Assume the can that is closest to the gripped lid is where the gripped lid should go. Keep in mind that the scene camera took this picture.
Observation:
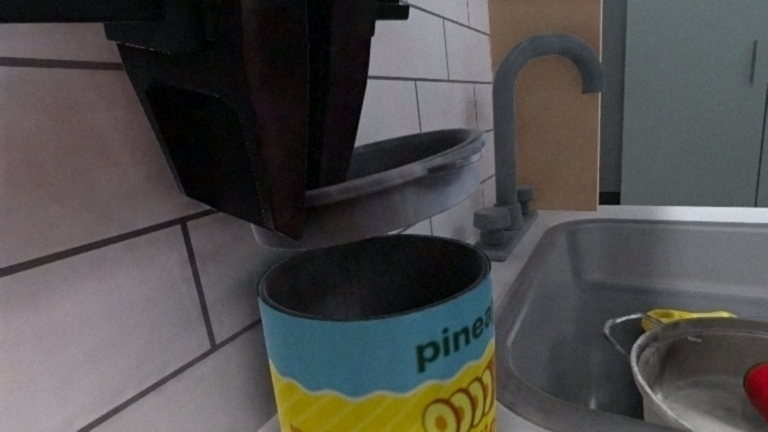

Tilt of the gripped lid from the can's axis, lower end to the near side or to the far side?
Far side
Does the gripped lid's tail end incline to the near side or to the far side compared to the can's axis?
Near side
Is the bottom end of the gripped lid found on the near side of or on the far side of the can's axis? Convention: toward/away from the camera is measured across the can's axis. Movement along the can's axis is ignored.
Near side
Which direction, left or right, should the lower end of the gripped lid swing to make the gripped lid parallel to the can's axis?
Left
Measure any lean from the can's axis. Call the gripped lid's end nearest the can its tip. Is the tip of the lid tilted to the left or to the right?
The tip is tilted to the right.
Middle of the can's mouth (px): (373, 266)
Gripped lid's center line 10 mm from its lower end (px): (357, 167)
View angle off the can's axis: 70 degrees
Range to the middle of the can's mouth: 12.0 cm
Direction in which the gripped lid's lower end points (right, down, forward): [0.24, 0.93, 0.27]
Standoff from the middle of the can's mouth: 18.8 mm
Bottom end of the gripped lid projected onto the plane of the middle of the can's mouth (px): (374, 270)
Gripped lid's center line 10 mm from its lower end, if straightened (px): (363, 166)
